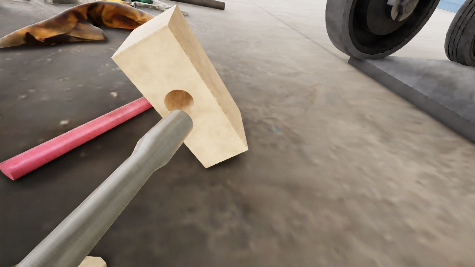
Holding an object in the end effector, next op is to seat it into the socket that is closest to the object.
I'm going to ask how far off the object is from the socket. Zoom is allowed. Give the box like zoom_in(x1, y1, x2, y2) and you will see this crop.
zoom_in(100, 70, 260, 230)
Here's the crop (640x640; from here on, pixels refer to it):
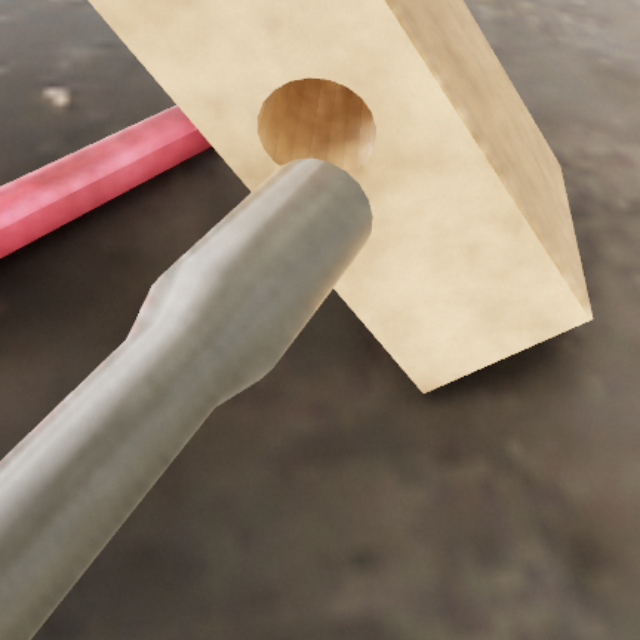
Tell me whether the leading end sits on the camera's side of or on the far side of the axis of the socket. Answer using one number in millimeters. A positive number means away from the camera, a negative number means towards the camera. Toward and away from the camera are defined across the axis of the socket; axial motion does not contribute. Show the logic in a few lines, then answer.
Leading end at (317, 211), socket at (317, 130)
Gap along the axis ≈ 23.2 mm
Pushed straight in, it lands at (330, 119)
Its miss has a component of 13.4 px towards the camera
Scale that way ≈ 6.02 px/mm
Offset = 13.4 / 6.02 = 2.2 mm
Answer: -2.2
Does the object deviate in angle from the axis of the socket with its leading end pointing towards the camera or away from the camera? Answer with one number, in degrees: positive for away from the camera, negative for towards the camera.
+6
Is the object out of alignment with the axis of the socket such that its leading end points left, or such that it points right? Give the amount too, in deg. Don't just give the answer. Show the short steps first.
Leading end at (317, 211)
50 mm back along its center line: (86, 467)
If it were straight, that would be at (271, 547)
The difference has a component of 194.6 px left
At about 12.64 px/mm, that's 194.6 / 12.64 = 15.4 mm
Its rear end leans asin(15.4 / 50) = 18° that way, so its leading end points right
Answer: 18 deg right
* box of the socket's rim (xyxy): [257, 78, 375, 179]
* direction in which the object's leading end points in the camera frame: [0.17, -0.45, 0.88]
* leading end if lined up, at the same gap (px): (302, 224)
